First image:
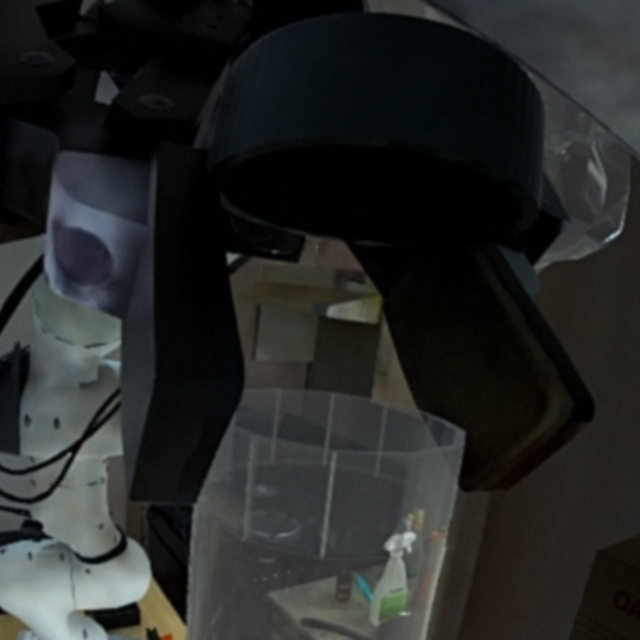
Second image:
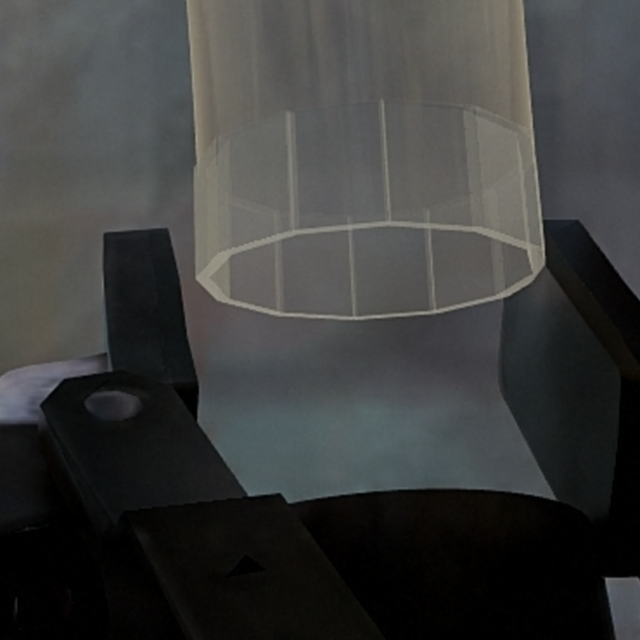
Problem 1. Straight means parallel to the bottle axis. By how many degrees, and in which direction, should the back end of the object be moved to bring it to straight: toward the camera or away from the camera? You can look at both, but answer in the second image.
7.7°, away from the camera

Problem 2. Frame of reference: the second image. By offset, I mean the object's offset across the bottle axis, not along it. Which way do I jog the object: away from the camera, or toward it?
toward

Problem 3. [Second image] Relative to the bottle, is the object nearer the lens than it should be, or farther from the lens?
Farther

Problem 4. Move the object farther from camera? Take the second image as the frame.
No

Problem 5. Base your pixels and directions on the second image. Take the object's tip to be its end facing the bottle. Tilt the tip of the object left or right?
Right

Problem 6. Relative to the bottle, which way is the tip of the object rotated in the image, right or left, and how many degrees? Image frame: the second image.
Left, 3.2 degrees

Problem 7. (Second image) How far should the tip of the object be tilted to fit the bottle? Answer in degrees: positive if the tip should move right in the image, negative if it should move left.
+3.2°
